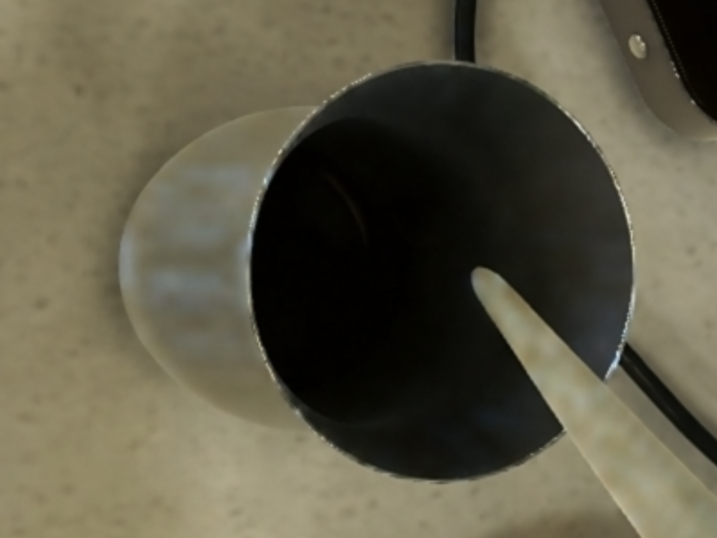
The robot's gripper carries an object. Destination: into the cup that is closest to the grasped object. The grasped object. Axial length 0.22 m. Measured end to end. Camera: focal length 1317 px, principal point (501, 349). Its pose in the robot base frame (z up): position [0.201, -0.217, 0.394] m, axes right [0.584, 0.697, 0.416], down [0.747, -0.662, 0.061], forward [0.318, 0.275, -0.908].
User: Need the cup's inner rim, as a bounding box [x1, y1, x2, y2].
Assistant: [250, 65, 633, 476]
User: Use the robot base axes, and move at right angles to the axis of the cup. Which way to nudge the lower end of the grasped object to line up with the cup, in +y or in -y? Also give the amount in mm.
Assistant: +y, 0.1 mm
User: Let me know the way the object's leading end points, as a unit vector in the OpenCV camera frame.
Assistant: [-0.13, -0.19, 0.97]
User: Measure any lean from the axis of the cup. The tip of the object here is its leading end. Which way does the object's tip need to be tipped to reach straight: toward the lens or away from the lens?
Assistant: Toward the lens, by 17°.
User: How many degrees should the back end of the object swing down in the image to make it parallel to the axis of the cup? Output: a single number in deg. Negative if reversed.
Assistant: -8
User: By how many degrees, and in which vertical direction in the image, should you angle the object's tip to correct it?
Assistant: 8° down
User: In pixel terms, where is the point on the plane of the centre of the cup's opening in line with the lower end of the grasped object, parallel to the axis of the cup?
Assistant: (453, 273)
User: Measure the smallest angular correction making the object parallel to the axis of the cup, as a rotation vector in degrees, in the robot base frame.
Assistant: [-18, 5, 0]
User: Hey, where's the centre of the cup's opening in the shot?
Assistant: (454, 273)
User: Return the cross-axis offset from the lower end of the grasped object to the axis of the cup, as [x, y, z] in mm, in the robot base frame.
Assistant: [0.2, 0.1, 0.0]
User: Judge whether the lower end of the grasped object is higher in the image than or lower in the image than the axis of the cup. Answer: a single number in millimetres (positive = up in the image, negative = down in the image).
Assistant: 0.1
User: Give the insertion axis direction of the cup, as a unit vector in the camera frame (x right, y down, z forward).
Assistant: [-0.42, -0.06, 0.91]
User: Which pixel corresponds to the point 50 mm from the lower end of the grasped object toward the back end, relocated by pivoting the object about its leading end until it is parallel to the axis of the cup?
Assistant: (611, 277)
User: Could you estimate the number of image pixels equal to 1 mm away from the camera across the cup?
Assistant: 4.8
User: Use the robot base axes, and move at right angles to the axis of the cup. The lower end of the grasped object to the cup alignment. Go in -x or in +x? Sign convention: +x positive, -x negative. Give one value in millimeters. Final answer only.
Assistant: 0.2
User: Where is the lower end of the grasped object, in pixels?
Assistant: (478, 273)
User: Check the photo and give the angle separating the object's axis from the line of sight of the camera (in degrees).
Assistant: 10°
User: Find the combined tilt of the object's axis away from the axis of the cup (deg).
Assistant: 18°
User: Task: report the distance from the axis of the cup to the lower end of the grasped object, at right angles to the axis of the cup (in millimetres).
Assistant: 0.2 mm
